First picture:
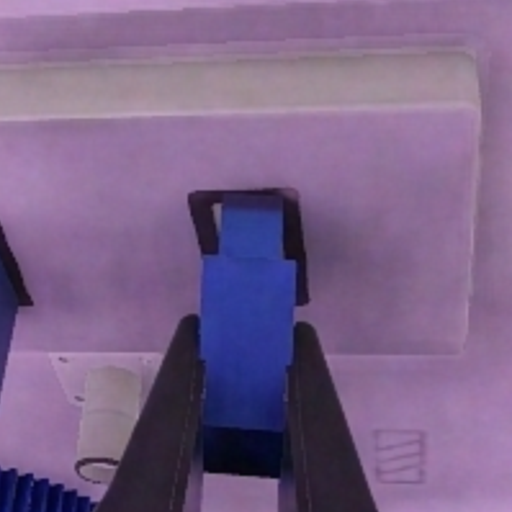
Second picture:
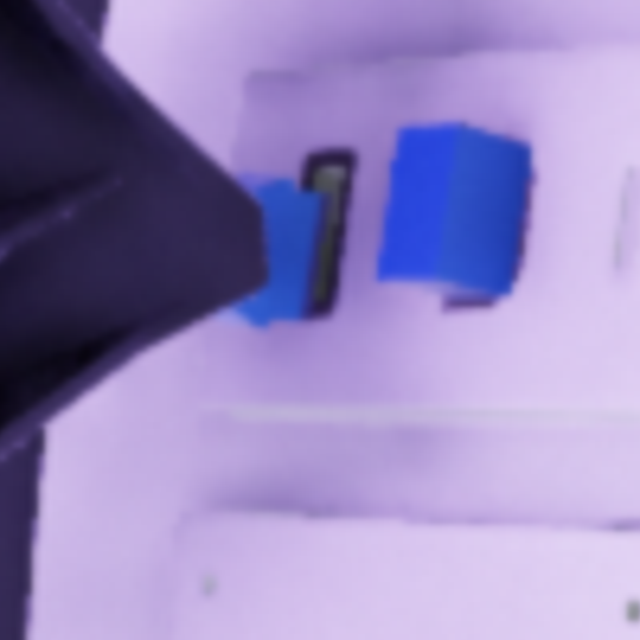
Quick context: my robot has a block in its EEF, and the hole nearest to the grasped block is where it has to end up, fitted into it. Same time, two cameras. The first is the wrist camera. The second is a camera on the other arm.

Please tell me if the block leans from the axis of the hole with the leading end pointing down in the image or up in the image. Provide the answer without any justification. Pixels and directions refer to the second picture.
up
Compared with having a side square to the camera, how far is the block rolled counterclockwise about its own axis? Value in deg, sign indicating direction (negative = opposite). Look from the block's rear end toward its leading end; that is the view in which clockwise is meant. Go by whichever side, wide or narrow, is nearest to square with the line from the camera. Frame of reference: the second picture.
-1
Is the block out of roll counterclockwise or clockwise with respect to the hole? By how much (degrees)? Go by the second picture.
clockwise, 7°
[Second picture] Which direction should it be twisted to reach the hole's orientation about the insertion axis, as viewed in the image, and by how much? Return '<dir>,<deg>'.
counterclockwise,7
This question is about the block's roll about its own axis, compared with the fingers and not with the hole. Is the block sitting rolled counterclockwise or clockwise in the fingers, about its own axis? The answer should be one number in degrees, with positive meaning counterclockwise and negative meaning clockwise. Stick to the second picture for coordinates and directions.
0
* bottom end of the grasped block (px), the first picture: (250, 246)
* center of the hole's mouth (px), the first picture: (252, 251)
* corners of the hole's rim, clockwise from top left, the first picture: (210, 203), (278, 202), (290, 296), (229, 295)
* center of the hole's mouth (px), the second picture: (318, 233)
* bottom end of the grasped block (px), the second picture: (307, 256)
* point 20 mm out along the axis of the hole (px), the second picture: (225, 211)
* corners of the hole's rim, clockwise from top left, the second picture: (312, 167), (345, 165), (325, 300), (293, 301)
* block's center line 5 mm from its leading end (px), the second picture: (283, 253)
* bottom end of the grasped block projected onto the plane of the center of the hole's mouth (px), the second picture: (314, 258)
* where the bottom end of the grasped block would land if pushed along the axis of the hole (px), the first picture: (251, 234)
